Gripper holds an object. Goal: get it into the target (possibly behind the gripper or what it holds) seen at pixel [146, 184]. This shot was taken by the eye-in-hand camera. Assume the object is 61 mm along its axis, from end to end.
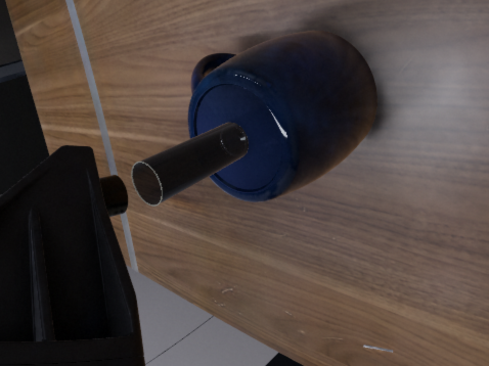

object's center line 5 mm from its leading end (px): [107, 196]
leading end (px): [118, 194]
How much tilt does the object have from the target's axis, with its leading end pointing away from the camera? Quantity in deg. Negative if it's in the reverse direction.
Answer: -1
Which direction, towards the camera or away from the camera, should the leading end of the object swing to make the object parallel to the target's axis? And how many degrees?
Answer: away, 1°
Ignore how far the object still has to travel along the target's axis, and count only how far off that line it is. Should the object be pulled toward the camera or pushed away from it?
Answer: pulled
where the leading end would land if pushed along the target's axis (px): [137, 185]
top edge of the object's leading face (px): [113, 175]
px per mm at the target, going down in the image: 2.5
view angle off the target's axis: 58°
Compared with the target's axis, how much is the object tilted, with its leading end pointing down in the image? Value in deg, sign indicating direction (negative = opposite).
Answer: +11
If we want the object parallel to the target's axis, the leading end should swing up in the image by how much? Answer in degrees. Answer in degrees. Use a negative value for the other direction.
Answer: +11
